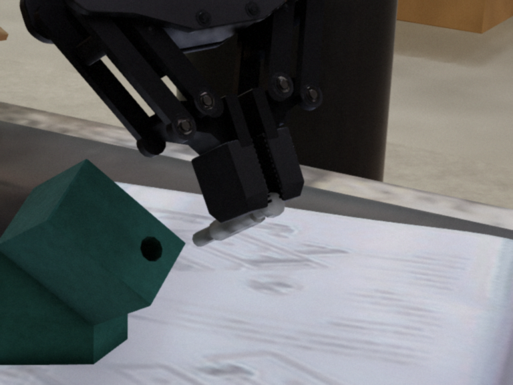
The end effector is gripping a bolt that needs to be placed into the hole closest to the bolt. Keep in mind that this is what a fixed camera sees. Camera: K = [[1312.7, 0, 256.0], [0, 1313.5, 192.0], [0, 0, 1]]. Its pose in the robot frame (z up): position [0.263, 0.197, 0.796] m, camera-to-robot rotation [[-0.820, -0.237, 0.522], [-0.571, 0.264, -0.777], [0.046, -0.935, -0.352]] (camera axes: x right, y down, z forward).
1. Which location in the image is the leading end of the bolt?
(198,239)
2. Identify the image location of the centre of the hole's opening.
(151,248)
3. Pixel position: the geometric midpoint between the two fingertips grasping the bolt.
(266,225)
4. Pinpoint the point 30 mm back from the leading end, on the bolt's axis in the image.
(258,211)
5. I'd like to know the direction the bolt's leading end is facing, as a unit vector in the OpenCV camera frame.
[-0.57, 0.28, 0.78]
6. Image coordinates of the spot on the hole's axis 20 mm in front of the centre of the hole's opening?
(189,233)
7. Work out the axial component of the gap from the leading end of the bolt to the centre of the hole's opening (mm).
17.4 mm
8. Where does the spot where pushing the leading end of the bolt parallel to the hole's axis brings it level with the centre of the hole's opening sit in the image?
(165,252)
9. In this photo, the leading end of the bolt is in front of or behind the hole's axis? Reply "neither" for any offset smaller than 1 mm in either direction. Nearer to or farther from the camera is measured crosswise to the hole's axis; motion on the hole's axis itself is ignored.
Behind
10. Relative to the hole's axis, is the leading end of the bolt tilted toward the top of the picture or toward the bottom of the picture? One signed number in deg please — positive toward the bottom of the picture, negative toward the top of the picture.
2
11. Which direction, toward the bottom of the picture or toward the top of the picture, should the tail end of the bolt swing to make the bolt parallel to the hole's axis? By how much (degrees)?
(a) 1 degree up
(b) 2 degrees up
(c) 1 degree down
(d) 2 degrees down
d
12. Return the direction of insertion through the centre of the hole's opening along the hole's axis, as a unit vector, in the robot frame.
[0.82, -0.19, -0.53]
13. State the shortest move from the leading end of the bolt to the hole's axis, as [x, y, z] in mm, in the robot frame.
[2.2, 4.1, 2.0]
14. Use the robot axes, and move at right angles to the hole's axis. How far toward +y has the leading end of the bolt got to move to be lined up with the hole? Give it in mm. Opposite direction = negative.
4.1
